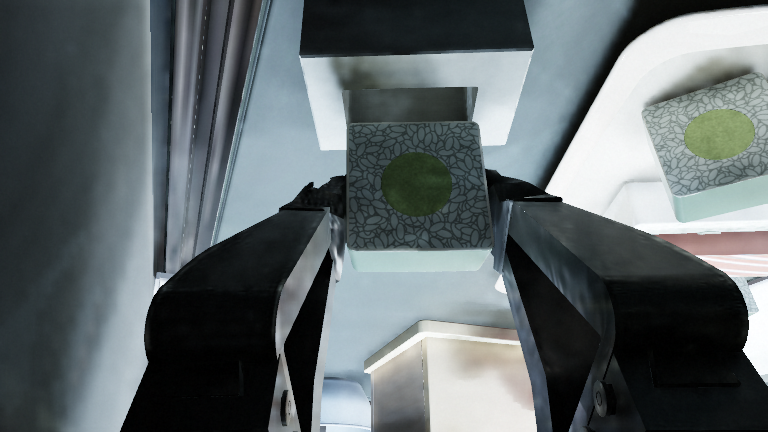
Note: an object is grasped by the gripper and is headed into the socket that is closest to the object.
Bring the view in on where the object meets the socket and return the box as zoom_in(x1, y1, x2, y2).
zoom_in(260, 30, 570, 340)
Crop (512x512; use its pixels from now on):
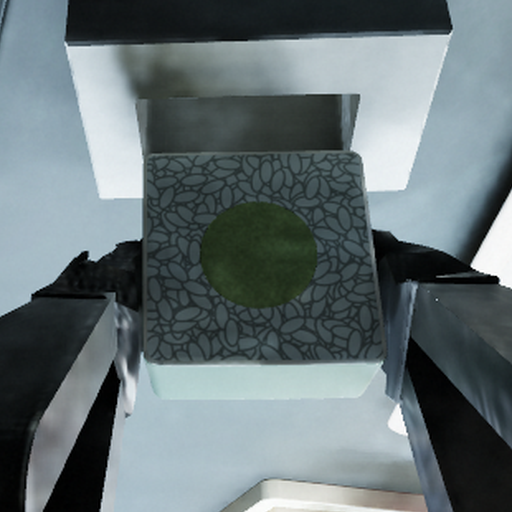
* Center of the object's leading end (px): (250,179)
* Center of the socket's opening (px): (246,139)
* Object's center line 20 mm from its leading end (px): (253,284)
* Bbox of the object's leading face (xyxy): [142, 147, 362, 207]
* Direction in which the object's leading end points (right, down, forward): [-0.01, -0.94, 0.34]
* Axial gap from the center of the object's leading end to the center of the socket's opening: 7.6 mm
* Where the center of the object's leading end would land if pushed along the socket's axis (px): (248,146)
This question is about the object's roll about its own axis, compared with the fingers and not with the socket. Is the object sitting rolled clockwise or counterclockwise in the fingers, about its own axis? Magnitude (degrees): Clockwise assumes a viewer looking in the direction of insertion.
0.2° counterclockwise
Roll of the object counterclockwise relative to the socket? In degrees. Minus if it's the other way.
-0.6
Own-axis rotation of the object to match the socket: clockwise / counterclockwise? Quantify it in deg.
0.6° counterclockwise
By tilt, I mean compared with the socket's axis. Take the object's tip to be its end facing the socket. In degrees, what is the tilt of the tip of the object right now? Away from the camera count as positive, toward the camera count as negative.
-9.0°
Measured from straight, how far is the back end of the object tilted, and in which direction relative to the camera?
9.0°, away from the camera
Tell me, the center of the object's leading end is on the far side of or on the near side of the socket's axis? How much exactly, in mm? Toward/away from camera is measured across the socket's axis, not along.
1.7 mm to the far side
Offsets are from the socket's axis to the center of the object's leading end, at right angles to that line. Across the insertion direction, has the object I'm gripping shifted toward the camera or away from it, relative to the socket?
It has shifted away from the camera.
